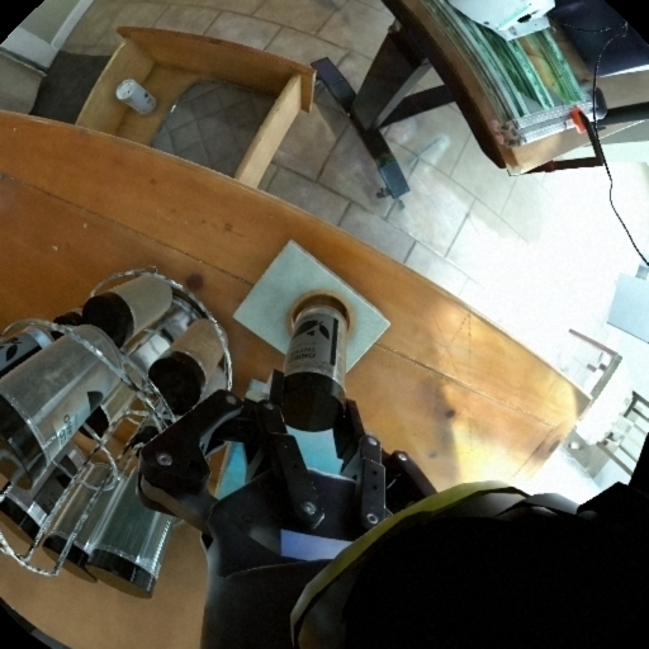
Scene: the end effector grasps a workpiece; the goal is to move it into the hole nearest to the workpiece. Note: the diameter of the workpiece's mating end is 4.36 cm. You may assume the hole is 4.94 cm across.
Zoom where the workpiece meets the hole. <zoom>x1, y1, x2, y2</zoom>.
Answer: <zoom>190, 240, 410, 460</zoom>
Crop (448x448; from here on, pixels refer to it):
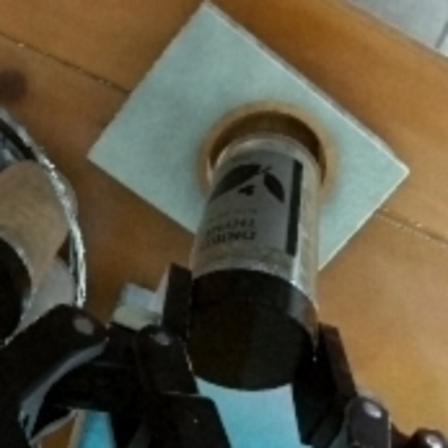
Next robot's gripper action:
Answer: Tilt the workpiece's rear end 12 deg right and 14 deg closer to the camera, pivoting on its leading end. Then slide it straight in.
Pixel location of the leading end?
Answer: (267, 175)
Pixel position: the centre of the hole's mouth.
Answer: (267, 168)
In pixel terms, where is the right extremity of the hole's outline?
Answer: (325, 156)
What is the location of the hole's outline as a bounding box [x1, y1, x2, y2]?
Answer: [207, 111, 325, 222]
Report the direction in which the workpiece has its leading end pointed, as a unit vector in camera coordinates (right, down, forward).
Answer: [0.08, -0.57, 0.82]
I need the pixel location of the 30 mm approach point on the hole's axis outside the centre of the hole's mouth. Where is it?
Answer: (272, 194)
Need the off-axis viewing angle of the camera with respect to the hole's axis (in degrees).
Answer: 19
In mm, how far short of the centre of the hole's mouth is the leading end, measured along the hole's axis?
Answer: Can't tell exactly at this size: probably 0 to 12 mm. A closer look would help.
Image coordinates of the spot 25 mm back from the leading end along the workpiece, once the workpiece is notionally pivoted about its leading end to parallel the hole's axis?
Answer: (272, 198)
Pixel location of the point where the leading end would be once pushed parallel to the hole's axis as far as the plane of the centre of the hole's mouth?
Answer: (266, 169)
